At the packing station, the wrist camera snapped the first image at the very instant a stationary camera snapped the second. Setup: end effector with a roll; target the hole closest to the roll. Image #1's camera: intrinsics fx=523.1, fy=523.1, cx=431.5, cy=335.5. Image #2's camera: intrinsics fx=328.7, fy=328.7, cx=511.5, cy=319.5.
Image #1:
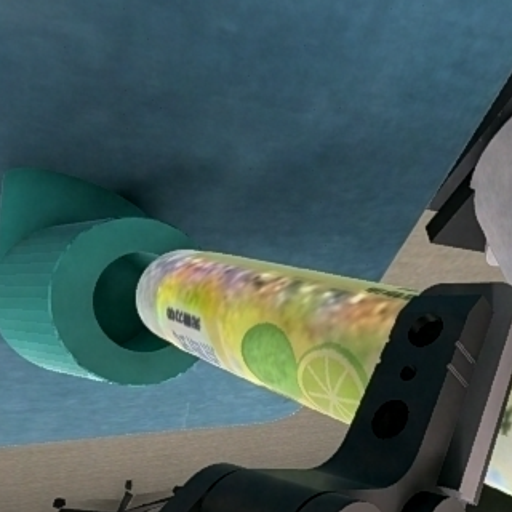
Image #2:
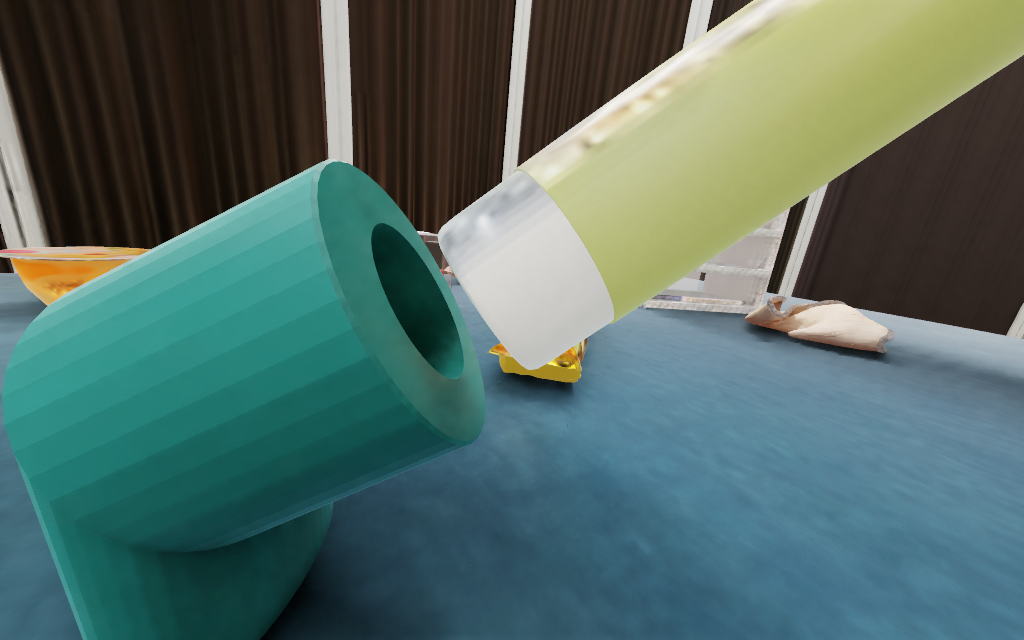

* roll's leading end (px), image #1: [183, 295]
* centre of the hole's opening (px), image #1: [147, 302]
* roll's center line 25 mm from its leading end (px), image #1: [215, 305]
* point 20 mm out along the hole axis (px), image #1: [175, 303]
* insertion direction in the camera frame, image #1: [-0.83, -0.06, 0.55]
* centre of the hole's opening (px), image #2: [425, 302]
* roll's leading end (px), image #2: [483, 303]
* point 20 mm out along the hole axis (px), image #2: [503, 266]
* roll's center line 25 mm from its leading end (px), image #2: [581, 237]
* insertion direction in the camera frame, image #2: [-0.91, 0.41, 0.08]
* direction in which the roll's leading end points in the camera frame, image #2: [-0.83, 0.55, 0.05]
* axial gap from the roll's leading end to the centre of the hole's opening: 13.0 mm
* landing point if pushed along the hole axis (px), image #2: [429, 328]
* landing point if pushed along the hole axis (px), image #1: [164, 295]
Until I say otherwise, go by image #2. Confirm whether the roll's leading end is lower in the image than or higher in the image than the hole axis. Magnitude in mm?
lower, 5.6 mm
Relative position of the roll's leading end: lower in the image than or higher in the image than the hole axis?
lower
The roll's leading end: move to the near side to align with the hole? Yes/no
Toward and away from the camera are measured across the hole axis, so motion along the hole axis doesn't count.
no
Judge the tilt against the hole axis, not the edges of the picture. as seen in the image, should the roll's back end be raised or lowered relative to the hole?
it should be lowered.
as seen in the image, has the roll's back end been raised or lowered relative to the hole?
it's been raised.
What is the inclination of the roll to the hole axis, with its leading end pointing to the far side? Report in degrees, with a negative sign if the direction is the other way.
-2
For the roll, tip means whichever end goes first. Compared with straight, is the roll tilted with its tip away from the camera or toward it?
It's tilted with its tip toward the camera.
